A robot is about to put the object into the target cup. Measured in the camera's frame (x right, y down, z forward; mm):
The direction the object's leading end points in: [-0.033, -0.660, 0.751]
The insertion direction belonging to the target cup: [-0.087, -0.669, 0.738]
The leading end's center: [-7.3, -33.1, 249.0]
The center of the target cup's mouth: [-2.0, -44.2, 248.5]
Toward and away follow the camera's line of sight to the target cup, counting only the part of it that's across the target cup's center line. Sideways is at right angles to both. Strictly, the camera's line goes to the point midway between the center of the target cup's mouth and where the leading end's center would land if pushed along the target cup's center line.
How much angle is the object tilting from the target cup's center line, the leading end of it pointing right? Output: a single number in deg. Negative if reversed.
3
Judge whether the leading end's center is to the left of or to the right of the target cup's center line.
left
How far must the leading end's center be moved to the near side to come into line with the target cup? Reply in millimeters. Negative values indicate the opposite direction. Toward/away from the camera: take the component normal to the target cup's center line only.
8.0
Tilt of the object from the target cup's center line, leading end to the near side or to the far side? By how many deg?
far side, 1°
